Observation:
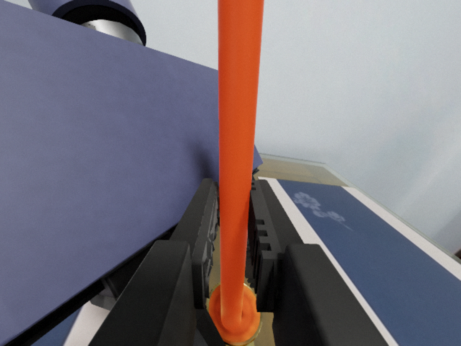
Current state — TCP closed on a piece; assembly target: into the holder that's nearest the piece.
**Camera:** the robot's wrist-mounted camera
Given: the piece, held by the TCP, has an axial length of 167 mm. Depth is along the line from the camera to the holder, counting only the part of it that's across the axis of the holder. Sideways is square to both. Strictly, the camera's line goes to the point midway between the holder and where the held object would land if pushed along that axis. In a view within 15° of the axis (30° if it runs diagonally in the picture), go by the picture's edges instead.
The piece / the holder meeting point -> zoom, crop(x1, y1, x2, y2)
crop(160, 216, 290, 346)
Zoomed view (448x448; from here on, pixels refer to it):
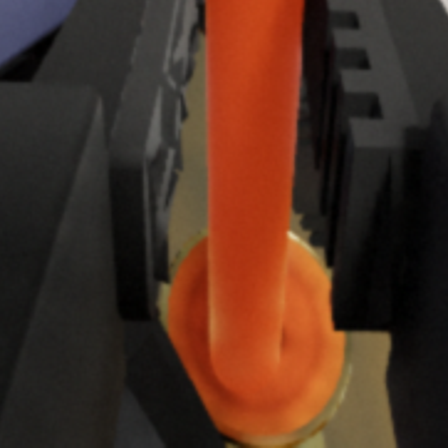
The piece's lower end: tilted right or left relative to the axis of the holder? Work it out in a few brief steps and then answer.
Lower end at (244, 353)
50 mm back along its center line: (251, 148)
If it were straight, that would be at (327, 162)
The difference has a component of 75.1 px left
At about 8.05 px/mm, that's 75.1 / 8.05 = 9.3 mm
Its back end leans asin(9.3 / 50) = 11° that way, so its lower end points right
Answer: Right
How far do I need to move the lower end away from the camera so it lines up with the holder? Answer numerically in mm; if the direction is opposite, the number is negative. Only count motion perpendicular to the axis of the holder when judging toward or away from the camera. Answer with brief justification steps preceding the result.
Lower end at (244, 353), holder at (257, 315)
Gap along the axis ≈ 1.1 mm
Pushed straight in, it lands at (243, 356)
Its miss has a component of 42.6 px towards the camera
Scale that way ≈ 6.33 px/mm
Offset = 42.6 / 6.33 = 6.7 mm
Answer: +6.7
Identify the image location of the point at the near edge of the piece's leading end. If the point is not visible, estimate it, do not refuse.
(228, 392)
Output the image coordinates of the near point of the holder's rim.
(215, 411)
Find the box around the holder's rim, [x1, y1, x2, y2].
[172, 227, 341, 429]
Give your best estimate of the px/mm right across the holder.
6.1
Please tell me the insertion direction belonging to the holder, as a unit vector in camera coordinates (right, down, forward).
[-0.21, 0.87, 0.45]
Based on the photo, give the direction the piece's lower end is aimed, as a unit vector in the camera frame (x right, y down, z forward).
[-0.01, 0.90, 0.44]
